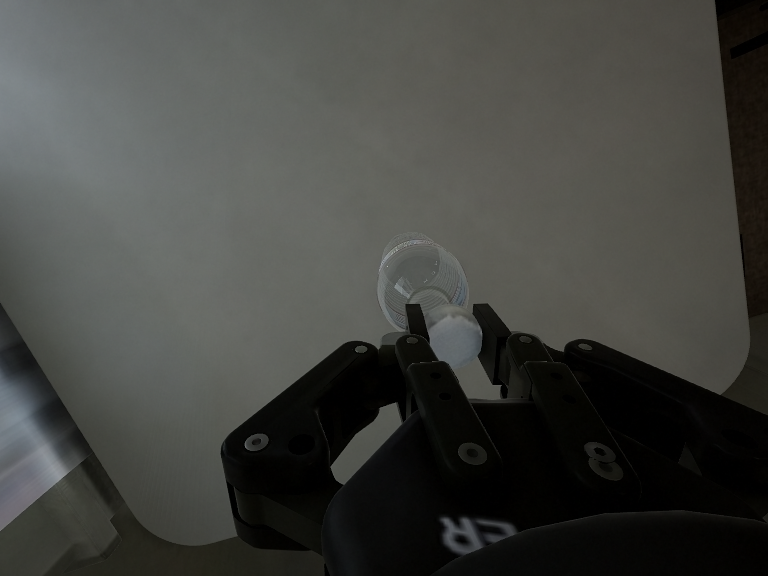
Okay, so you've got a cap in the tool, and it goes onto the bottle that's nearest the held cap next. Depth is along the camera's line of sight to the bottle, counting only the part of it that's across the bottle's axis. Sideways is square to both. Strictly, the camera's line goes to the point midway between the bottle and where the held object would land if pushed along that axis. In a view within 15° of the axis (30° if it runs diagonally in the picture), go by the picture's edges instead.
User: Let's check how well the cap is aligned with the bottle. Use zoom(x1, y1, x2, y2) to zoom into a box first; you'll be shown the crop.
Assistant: zoom(390, 270, 490, 370)
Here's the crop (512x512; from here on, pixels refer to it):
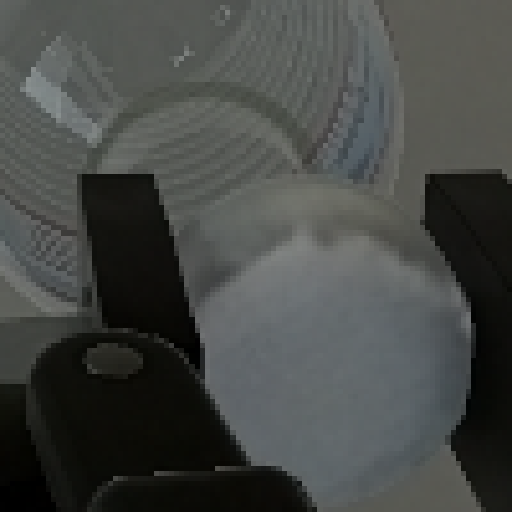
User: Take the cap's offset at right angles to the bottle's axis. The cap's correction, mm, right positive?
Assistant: -4 mm
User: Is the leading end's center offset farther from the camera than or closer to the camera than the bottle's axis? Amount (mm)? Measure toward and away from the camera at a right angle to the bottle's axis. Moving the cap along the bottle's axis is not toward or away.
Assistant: farther, 2 mm
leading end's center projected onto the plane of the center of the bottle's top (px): (258, 234)
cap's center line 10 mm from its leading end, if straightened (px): (315, 358)
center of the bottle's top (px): (212, 231)
